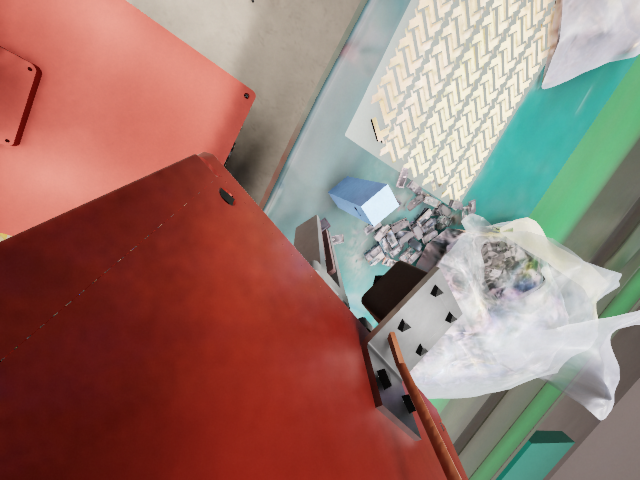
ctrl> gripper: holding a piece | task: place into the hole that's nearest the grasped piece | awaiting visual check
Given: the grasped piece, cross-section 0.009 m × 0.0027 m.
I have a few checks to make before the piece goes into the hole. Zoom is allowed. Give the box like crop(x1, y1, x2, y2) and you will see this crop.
crop(280, 150, 380, 250)
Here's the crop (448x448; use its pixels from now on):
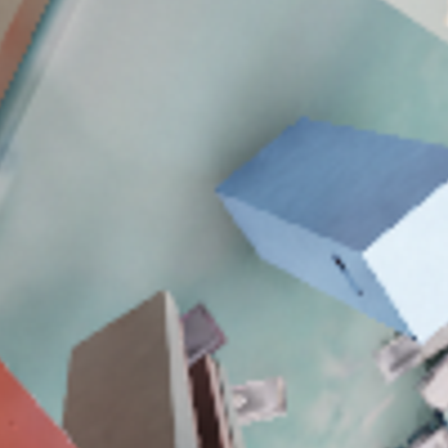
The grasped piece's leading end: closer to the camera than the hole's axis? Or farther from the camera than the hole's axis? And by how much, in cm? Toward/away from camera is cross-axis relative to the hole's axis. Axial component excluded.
Unclear from this view: probably between 0.7 cm closer and 0.8 cm farther. I'd look again from closer, or from another side.
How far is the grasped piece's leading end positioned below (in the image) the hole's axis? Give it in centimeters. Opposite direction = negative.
-0.9
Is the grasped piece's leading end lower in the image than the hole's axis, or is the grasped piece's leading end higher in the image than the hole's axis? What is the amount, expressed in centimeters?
Higher, 0.9 cm
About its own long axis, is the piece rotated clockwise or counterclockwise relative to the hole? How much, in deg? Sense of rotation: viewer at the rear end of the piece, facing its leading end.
Hard to tell from this view: somewhere between 40° clockwise and 2° counterclockwise. I'd look again from closer, or from another side.
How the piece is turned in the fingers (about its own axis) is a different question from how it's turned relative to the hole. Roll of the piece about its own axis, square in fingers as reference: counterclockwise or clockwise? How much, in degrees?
Can't tell exactly from this view: probably between 22° clockwise and 19° counterclockwise. A closer look or another angle would help.
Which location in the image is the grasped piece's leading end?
(215, 321)
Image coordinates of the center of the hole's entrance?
(346, 274)
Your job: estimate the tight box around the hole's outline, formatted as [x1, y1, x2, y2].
[328, 251, 365, 297]
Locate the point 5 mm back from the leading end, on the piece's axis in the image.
(193, 338)
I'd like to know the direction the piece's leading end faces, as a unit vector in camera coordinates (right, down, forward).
[0.78, -0.62, 0.00]
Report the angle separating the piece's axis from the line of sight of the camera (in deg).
85°
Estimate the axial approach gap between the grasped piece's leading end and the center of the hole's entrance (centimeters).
2.4 cm
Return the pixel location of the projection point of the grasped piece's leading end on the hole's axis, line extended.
(245, 359)
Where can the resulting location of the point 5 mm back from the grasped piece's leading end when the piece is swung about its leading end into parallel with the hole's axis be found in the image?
(193, 339)
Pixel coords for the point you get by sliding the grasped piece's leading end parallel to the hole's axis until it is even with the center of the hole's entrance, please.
(318, 236)
